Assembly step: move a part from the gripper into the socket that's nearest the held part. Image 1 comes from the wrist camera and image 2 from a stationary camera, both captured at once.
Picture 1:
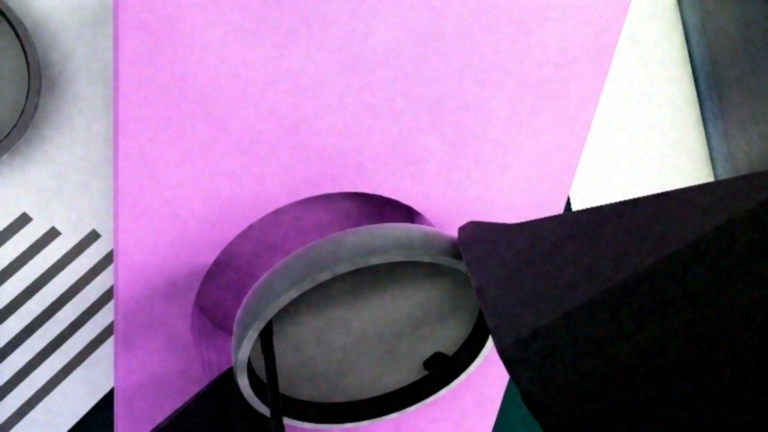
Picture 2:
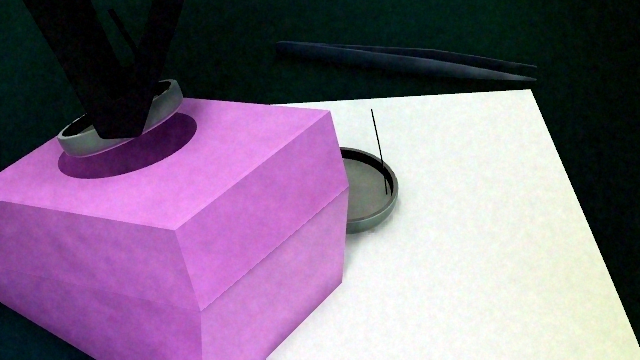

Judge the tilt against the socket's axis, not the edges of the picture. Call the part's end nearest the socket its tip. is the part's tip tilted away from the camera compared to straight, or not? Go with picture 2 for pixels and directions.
no
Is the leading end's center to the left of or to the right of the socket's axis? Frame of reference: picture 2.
Right
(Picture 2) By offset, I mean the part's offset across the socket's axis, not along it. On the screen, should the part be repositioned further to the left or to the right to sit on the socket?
It should be repositioned further to the left.
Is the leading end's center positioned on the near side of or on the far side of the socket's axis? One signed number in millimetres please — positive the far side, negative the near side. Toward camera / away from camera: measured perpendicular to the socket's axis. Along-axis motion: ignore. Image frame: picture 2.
-6
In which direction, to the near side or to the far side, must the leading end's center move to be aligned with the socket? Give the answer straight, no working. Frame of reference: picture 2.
Far side
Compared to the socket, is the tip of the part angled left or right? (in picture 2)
Right.
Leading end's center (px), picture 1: [362, 312]
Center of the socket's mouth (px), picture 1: [332, 316]
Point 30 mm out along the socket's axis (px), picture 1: [381, 427]
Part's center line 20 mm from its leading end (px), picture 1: [392, 406]
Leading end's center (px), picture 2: [127, 130]
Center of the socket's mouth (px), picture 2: [127, 143]
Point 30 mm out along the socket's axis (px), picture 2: [103, 71]
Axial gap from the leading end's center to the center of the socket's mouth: 8 mm
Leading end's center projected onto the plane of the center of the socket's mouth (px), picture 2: [133, 148]
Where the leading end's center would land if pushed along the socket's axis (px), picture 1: [351, 290]
